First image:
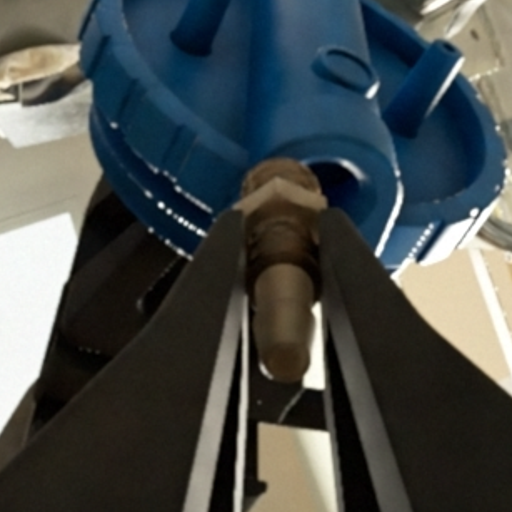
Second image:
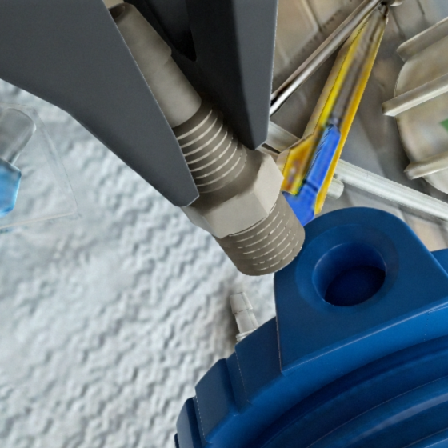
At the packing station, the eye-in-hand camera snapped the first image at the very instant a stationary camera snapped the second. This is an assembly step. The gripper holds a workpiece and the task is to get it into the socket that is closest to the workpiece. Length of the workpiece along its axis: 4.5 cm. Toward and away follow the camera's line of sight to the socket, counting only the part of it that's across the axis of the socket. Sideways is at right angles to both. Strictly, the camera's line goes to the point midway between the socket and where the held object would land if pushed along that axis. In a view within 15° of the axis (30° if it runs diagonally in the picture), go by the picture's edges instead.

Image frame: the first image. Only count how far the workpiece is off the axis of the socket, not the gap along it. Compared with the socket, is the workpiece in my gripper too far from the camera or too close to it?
It's too close to the camera.
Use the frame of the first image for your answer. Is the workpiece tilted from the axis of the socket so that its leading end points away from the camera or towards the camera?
away
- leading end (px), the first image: (280, 192)
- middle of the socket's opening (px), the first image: (324, 197)
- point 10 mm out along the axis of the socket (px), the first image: (327, 235)
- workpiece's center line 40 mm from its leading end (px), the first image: (285, 339)
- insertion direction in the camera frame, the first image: [0.04, -0.53, 0.85]
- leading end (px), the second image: (271, 249)
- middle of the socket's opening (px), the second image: (346, 267)
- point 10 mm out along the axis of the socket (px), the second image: (332, 236)
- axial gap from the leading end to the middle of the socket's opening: 8.1 mm
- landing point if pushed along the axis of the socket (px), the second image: (285, 273)
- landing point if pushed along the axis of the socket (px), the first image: (280, 162)
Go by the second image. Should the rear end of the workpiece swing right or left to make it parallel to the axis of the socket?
right
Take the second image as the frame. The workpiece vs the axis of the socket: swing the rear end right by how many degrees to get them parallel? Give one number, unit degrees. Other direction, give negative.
4
